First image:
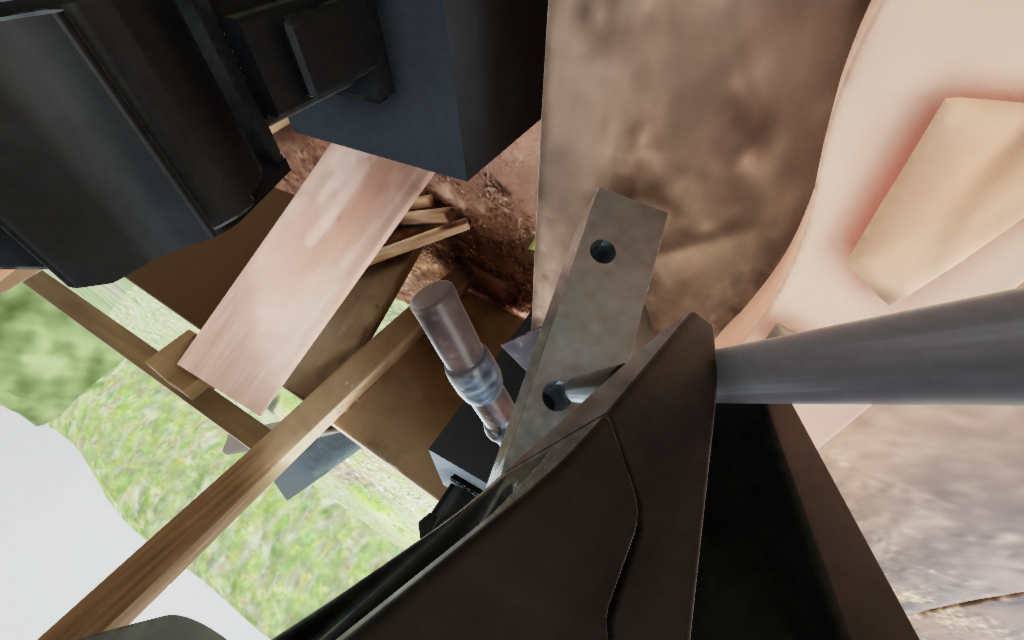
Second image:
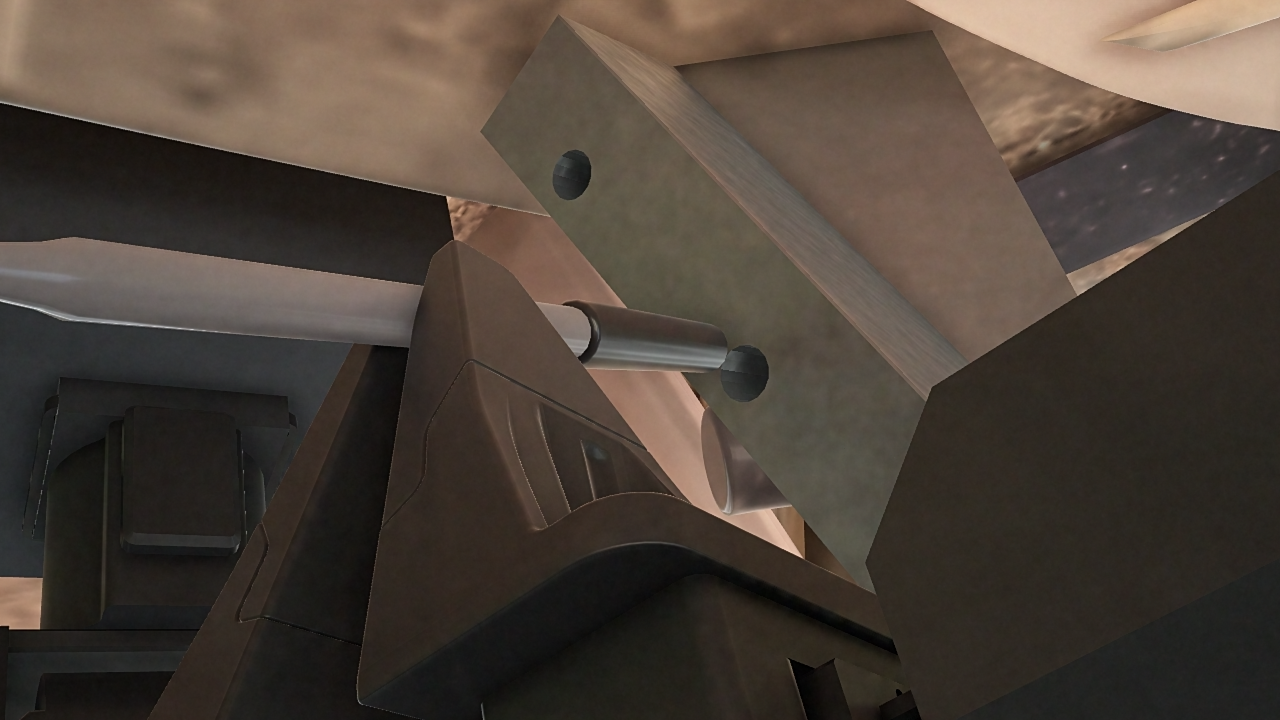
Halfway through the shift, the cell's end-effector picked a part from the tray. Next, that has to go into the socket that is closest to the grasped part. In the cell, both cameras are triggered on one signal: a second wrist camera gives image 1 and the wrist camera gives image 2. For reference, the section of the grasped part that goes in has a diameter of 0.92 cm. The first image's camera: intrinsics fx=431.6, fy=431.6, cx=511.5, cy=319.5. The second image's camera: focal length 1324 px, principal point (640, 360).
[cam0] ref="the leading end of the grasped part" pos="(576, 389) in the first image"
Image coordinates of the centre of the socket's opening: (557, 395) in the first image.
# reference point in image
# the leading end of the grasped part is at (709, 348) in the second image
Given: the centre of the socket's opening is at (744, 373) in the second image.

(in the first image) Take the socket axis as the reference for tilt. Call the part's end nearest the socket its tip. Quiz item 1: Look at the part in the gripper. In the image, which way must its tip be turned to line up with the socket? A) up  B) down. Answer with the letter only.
B
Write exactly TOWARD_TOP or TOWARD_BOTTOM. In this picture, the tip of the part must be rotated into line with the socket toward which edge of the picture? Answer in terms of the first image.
TOWARD_BOTTOM
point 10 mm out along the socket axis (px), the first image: (564, 391)
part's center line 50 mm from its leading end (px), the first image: (644, 383)
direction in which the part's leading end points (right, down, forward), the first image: [-0.12, 0.18, 0.98]
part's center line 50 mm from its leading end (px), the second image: (542, 330)
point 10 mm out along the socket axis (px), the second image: (712, 368)
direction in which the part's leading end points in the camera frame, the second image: [0.51, 0.04, 0.86]
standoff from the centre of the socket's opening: 13.1 mm
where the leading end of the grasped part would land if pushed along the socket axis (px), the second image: (751, 356)
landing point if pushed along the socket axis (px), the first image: (566, 396)
